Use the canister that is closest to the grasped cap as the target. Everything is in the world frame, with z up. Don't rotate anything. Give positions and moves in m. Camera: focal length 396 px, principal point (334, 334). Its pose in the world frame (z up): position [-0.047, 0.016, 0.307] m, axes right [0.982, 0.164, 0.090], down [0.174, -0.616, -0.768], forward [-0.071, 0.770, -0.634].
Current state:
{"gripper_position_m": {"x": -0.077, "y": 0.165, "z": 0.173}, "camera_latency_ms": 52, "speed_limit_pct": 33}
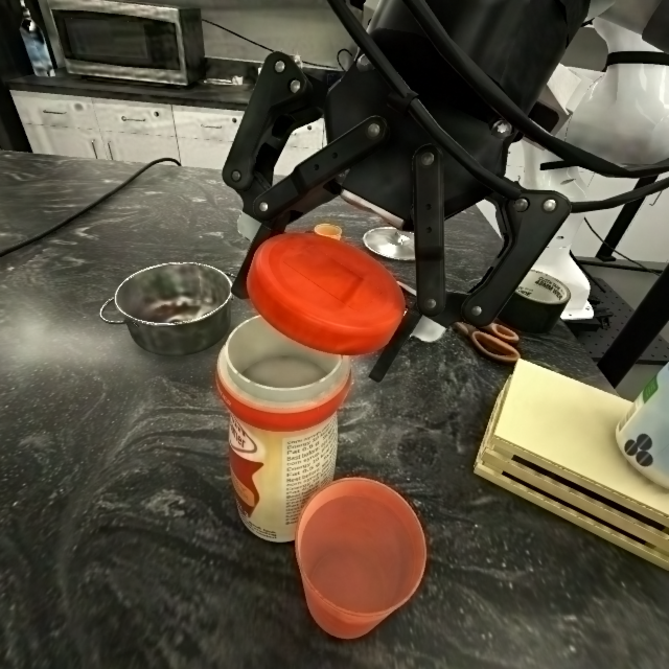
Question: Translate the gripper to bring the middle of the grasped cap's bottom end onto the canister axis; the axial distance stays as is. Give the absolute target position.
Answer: {"x": -0.096, "y": 0.168, "z": 0.173}

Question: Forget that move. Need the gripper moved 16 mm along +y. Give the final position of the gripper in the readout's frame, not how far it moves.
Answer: {"x": -0.077, "y": 0.181, "z": 0.173}

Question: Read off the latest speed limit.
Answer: 33%
